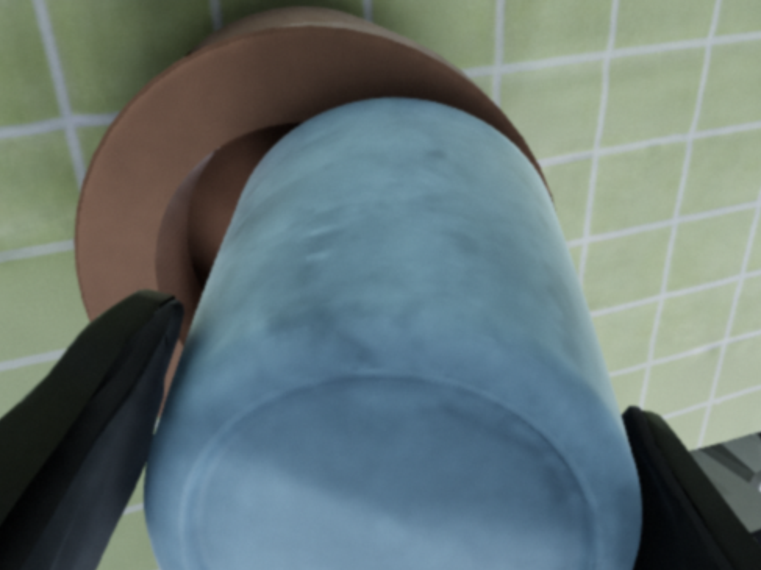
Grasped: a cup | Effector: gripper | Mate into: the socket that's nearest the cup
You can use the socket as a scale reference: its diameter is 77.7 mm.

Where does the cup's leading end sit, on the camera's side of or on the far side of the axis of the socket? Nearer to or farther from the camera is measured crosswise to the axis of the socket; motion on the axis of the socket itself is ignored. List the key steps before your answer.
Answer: Leading end at (392, 259), socket at (312, 280)
Gap along the axis ≈ 2.8 mm
Pushed straight in, it lands at (392, 255)
Its miss has a component of 39.2 px towards the camera
Scale that way ≈ 3.83 px/mm
Offset = 39.2 / 3.83 = 10.2 mm
Answer: Camera's side
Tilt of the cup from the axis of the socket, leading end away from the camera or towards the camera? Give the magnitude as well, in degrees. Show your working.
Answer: Leading end at (392, 259)
50 mm back along its center line: (388, 382)
If it were straight, that would be at (389, 380)
The difference has a component of 2.1 px away from the camera
At about 5.47 px/mm, that's 2.1 / 5.47 = 0.4 mm
Its tail end leans asin(0.4 / 50) = 0° that way
Answer: 0°
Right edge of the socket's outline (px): (470, 309)
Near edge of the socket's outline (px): (337, 124)
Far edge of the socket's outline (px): (291, 413)
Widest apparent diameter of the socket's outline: 321 px
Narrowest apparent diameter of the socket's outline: 289 px
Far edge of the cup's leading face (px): (365, 396)
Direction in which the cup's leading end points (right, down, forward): [0.07, -0.32, 0.95]
